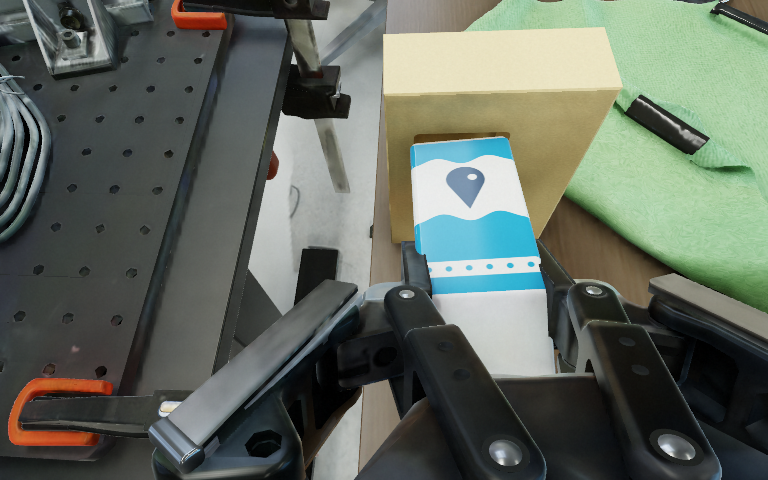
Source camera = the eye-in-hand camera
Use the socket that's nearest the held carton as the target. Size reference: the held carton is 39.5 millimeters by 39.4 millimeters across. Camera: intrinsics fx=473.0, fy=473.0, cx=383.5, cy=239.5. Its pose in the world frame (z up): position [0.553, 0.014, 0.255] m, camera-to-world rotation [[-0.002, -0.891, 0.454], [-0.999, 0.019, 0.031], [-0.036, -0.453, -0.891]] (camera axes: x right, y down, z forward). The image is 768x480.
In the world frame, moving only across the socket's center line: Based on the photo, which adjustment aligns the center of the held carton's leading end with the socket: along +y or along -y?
-y
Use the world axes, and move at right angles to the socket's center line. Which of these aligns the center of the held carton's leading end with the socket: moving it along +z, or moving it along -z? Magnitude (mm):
-z, 4.5 mm
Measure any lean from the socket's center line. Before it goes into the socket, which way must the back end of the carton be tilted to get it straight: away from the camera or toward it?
The back end must be tilted 15° away from the camera.
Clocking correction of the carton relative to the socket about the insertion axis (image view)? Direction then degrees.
CW 5 deg
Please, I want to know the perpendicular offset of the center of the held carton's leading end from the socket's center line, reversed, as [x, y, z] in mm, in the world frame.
[0.0, -1.0, -4.5]
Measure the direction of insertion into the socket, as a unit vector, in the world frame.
[1.00, 0.00, 0.00]
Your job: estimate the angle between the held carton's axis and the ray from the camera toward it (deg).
41 degrees
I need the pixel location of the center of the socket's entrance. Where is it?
(457, 162)
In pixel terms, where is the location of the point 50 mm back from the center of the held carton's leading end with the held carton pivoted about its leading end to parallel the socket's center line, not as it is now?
(467, 282)
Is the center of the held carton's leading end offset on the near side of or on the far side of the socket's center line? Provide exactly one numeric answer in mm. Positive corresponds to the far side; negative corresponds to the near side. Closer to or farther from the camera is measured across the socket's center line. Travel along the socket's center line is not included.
-4.6
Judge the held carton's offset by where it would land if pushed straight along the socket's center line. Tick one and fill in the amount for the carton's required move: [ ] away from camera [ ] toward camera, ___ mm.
Away from camera, 4.6 mm
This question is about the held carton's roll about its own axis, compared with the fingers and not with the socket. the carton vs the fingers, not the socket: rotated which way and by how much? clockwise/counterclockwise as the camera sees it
counterclockwise, 6°
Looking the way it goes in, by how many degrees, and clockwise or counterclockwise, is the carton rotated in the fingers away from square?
It's rotated 6° counterclockwise away from square.
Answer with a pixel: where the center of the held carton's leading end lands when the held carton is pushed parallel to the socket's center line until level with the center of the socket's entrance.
(456, 156)
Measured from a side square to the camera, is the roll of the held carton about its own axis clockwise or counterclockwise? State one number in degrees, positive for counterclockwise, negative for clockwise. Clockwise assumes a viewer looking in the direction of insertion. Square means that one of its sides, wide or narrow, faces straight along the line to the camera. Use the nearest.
-6
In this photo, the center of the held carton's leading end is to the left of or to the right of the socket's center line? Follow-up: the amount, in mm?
left, 0.3 mm
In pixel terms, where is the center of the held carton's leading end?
(458, 174)
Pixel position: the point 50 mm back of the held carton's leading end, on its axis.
(471, 265)
